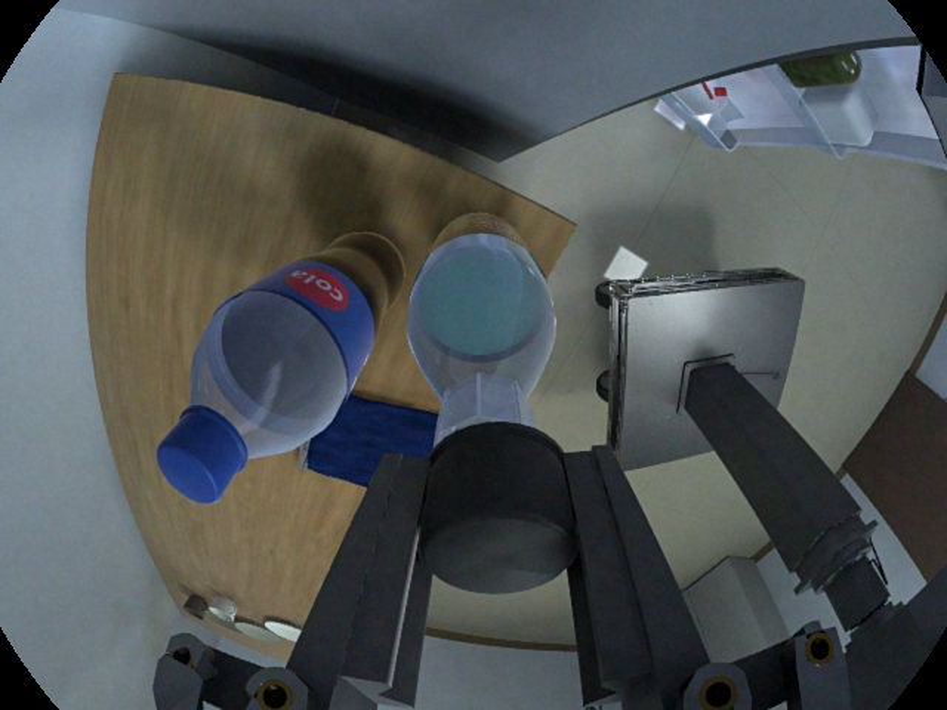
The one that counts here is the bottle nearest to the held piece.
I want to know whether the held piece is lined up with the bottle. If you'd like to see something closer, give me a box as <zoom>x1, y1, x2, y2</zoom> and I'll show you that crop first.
<zoom>390, 320, 630, 560</zoom>
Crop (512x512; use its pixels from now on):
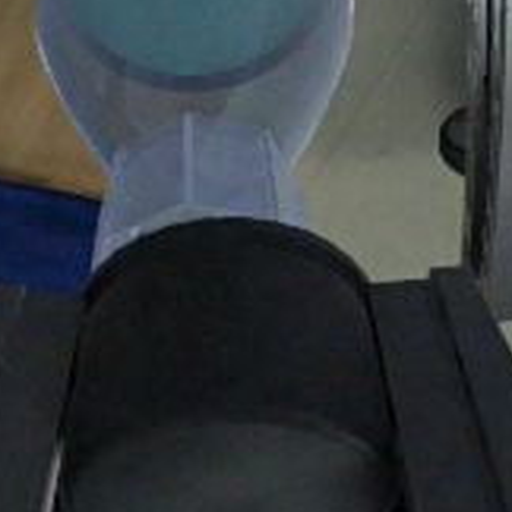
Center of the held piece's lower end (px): (226, 338)
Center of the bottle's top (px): (201, 295)
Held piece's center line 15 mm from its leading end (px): (229, 433)
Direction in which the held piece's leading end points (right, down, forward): [0.02, -0.45, 0.89]
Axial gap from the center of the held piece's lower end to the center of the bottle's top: 10 mm
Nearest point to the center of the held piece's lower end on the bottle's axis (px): (203, 348)
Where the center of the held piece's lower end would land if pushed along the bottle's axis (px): (223, 284)
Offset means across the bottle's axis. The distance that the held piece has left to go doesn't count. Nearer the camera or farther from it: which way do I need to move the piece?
Farther from it.
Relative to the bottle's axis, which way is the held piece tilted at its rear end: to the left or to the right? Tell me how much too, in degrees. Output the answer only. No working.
Left, 1.1°
